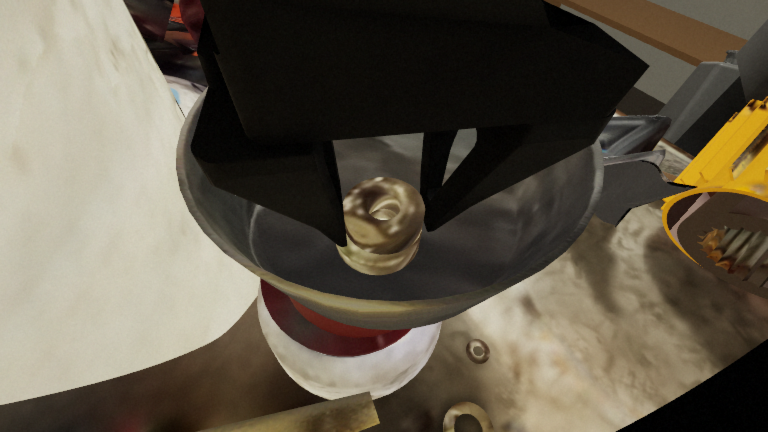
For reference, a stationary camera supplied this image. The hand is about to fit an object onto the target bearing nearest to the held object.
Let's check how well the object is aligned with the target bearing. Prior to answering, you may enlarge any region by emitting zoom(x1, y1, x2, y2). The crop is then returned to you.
zoom(290, 150, 480, 340)
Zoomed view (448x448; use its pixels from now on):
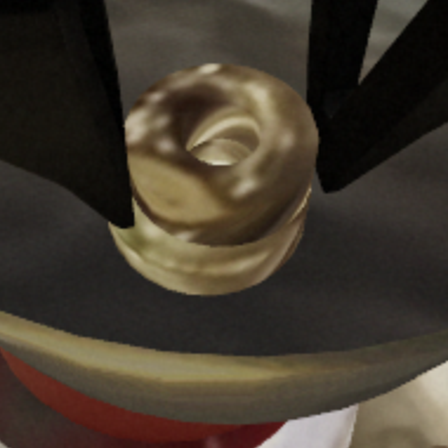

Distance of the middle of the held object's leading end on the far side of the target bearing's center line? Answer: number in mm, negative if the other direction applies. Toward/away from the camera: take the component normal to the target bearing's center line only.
-2

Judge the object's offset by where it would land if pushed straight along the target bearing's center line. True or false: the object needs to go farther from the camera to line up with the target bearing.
True

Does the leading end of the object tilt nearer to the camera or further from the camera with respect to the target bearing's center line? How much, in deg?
Nearer, 2.4°

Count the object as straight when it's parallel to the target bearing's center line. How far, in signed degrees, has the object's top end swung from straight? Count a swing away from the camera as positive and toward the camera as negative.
+2.4°

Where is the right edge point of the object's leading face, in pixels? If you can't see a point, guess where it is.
(312, 169)

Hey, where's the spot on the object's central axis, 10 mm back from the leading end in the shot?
(221, 133)

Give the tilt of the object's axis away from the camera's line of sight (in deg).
37.4°

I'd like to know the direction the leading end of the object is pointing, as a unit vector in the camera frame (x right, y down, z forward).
[-0.02, 0.62, 0.78]

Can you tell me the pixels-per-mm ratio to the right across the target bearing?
5.2

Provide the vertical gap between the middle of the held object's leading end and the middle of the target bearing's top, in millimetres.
6 mm

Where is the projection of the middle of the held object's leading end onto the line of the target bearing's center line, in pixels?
(207, 159)

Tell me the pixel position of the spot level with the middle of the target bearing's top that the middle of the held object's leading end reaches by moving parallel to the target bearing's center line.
(219, 185)

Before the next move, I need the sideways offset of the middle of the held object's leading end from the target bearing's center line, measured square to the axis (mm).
3 mm
